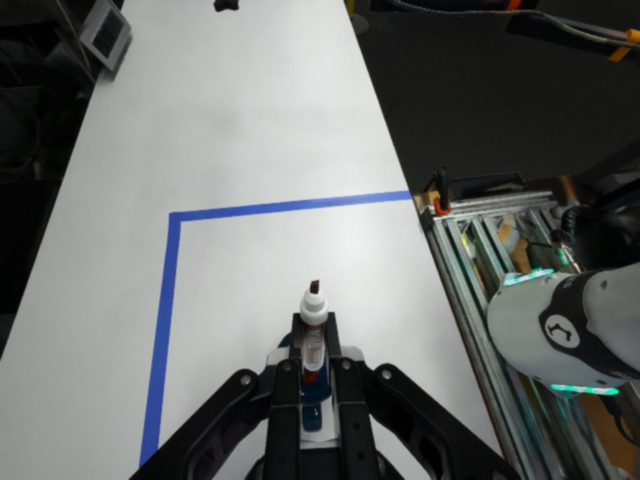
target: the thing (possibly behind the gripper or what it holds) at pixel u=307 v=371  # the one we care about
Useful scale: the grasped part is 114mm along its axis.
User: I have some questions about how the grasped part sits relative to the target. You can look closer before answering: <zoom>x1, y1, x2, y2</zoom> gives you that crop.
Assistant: <zoom>260, 310, 360, 410</zoom>
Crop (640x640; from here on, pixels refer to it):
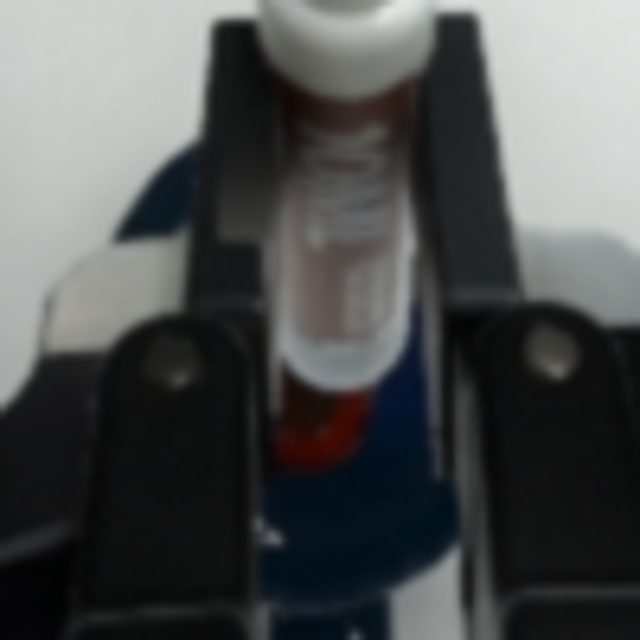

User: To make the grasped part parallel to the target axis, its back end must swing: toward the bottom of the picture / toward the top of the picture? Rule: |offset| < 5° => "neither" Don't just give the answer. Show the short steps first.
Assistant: Leading end at [341, 320]
50 mm back along its center line: [344, 156]
If it were straight, that would be at [343, 340]
The difference has a component of 184.1 px toward the top of the picture
At about 10.07 px/mm, that's 184.1 / 10.07 = 18.3 mm
Its back end leans asin(18.3 / 50) = 21° that way, so its leading end points toward the bottom of the picture
So: Down

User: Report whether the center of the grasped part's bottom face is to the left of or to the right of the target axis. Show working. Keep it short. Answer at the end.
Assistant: Leading end at [341, 320], target at [304, 396]
Gap along the axis ≈ 4.0 mm
Pushed straight on, it lands at [341, 319]
Its miss has a component of 36.0 px to the right
Scale that way ≈ 7.38 px/mm
Offset = 36.0 / 7.38 = 4.9 mm
So: Right

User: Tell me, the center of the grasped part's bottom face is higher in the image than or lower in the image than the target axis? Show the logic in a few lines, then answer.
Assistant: Leading end at [341, 320], target at [304, 396]
Gap along the axis ≈ 4.0 mm
Pushed straight on, it lands at [341, 319]
Its miss has a component of 77.1 px toward the top of the picture
Scale that way ≈ 8.28 px/mm
Offset = 77.1 / 8.28 = 9.3 mm
So: Higher
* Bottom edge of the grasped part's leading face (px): [340, 392]
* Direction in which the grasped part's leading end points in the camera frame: [-0.03, 0.71, 0.70]
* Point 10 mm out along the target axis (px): [303, 403]
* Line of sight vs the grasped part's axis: 19°
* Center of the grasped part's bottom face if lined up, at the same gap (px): [303, 398]
